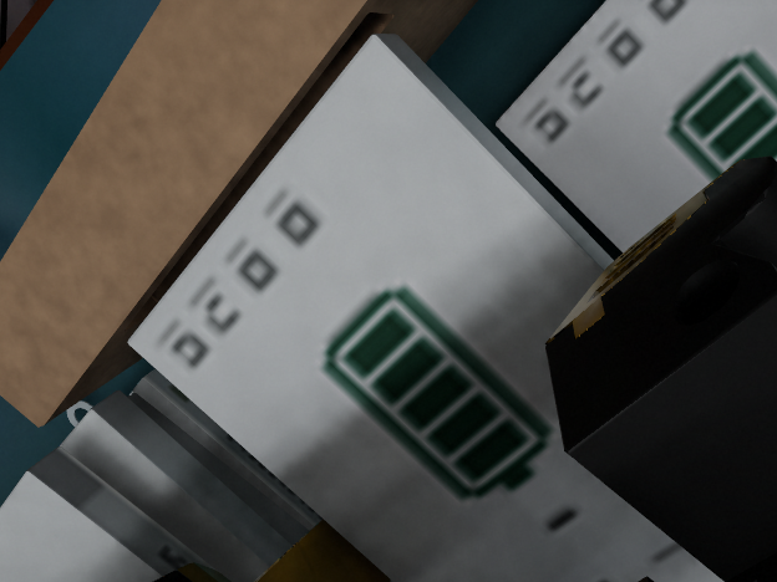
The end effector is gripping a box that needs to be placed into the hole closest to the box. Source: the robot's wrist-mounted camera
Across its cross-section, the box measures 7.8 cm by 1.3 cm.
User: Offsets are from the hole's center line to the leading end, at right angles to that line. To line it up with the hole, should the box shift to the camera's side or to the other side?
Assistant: the other side
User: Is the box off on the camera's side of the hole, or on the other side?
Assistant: the camera's side
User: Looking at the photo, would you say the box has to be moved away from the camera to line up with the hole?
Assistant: Yes
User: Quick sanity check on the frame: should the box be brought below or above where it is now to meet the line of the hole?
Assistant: Above
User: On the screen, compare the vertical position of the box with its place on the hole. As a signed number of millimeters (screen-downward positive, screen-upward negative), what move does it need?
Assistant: -2 mm
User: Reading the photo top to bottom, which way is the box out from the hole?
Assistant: Toward the bottom
